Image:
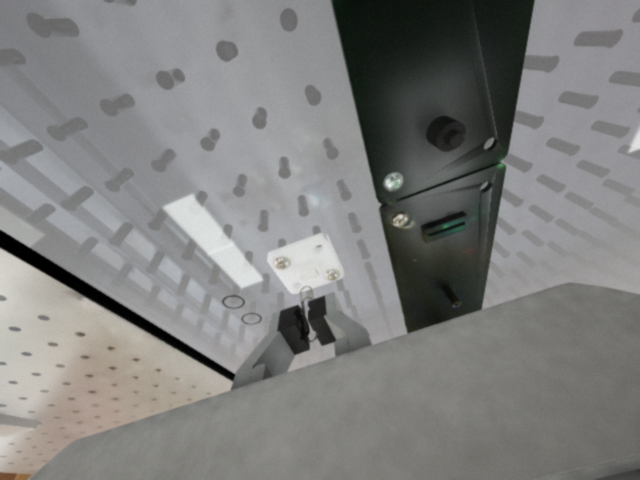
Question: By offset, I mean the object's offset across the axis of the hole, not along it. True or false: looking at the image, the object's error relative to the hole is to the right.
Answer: False
